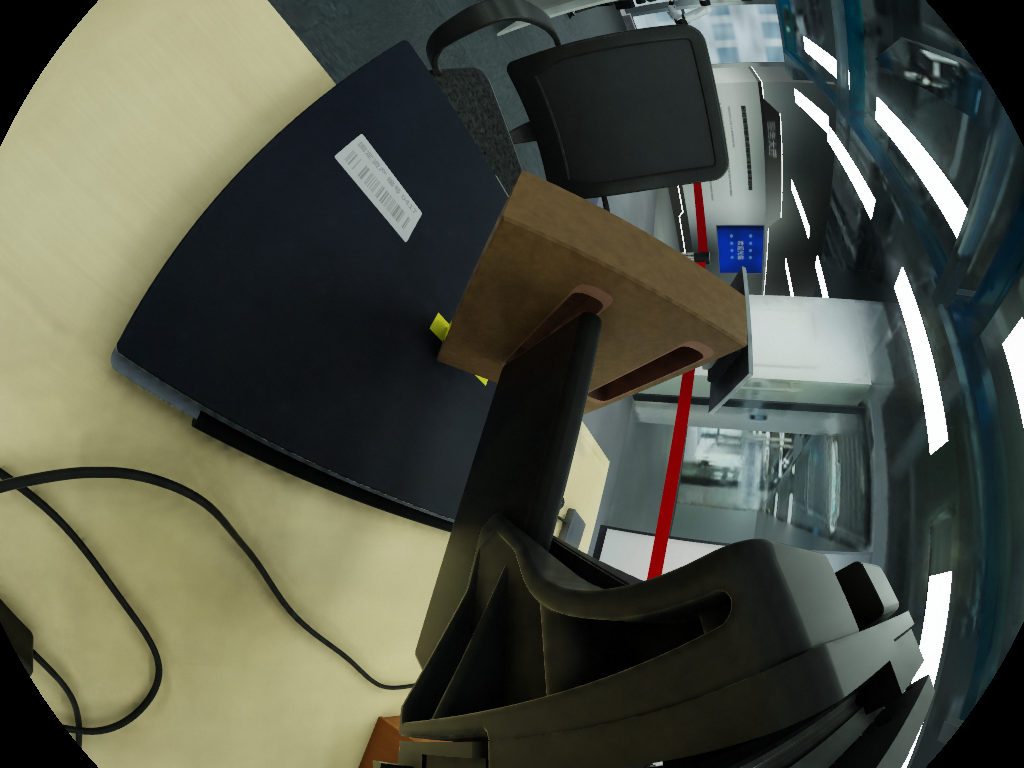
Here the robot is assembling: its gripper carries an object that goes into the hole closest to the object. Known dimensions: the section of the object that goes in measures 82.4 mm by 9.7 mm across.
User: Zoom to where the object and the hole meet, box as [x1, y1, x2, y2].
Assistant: [260, 180, 650, 570]
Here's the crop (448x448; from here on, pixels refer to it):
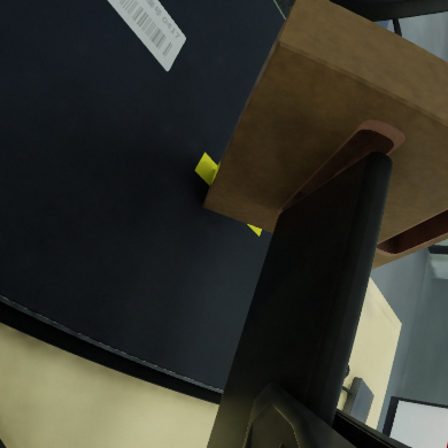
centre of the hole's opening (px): [328, 183]
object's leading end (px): [327, 188]
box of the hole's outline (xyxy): [282, 132, 394, 217]
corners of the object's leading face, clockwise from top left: [280, 210], [375, 144], [395, 155], [295, 217]
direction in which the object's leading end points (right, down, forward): [0.27, -0.90, 0.35]
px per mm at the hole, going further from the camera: 1.2

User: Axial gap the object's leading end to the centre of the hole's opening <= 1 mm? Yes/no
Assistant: yes
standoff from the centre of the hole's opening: 0.6 mm
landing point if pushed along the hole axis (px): [328, 186]

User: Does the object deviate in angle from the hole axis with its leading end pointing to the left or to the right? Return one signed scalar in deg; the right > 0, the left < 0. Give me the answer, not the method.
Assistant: +1

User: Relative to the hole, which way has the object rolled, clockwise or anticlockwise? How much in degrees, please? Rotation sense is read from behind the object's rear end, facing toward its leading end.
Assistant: clockwise, 5°

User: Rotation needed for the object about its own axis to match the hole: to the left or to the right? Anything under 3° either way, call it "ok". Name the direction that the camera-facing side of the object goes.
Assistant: left

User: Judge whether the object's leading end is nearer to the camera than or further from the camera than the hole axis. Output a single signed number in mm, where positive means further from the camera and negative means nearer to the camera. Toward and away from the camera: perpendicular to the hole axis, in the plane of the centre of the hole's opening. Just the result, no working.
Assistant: +3.0

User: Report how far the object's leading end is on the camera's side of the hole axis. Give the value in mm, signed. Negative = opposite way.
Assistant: -3.0
